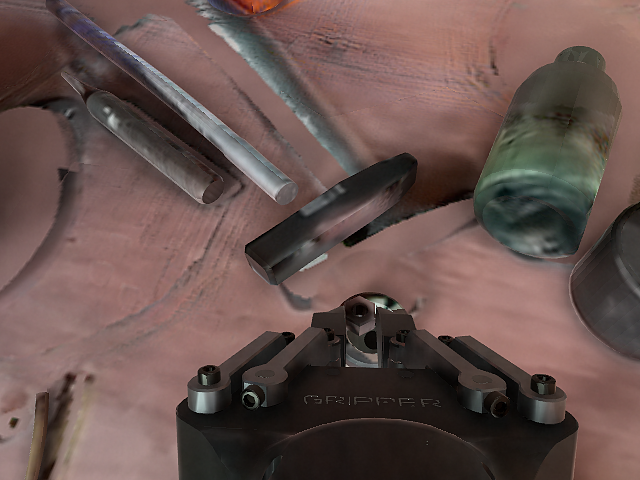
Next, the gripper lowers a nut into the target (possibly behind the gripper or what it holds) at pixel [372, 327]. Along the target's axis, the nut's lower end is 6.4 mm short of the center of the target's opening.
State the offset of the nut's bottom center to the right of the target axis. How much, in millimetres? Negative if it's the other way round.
-6.3
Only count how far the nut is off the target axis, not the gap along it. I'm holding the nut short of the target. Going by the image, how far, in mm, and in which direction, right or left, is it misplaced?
6.3 mm, left
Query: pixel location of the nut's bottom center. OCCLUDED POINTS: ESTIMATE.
(358, 321)
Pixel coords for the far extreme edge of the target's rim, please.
(374, 302)
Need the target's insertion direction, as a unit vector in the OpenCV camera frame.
[0.03, 0.52, 0.86]
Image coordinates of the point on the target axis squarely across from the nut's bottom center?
(372, 322)
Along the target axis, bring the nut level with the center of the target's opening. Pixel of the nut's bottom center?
(358, 326)
